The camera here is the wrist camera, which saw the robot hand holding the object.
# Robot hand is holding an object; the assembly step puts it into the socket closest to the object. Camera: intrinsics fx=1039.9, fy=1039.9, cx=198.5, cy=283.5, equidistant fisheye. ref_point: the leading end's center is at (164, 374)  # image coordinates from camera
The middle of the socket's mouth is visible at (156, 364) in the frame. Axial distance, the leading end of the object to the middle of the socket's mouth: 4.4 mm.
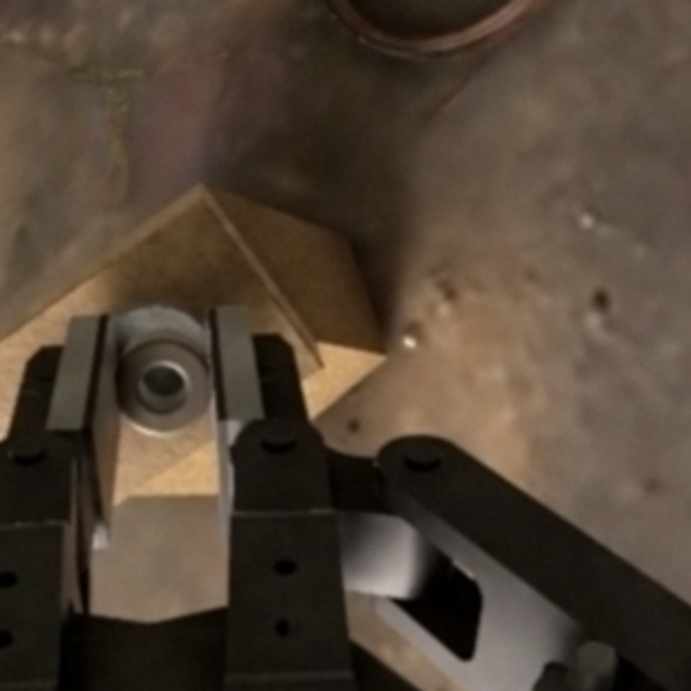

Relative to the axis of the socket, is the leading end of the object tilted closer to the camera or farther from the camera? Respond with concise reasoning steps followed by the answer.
If it were straight, the object would be seen about 20° from end-on
It's seen about 13° from end-on
Its rear end leans 20 - 13 = 7° closer to the camera, so its leading end points farther from the camera
So: Farther
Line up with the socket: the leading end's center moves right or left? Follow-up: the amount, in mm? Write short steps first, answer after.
Leading end at (164, 374), socket at (156, 364)
Gap along the axis ≈ 4.4 mm
Pushed straight in, it lands at (165, 366)
Its miss has a component of 8.9 px right
Scale that way ≈ 5.49 px/mm
Offset = 8.9 / 5.49 = 1.6 mm
So: Left, 1.6 mm
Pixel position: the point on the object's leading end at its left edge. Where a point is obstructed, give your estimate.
(117, 370)
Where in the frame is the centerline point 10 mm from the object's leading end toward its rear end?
(162, 387)
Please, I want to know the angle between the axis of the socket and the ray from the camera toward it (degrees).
20°
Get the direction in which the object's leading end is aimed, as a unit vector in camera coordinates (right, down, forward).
[0.00, -0.13, 0.99]
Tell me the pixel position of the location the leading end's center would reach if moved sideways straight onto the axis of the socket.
(155, 372)
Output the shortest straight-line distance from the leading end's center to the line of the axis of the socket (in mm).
1.6 mm
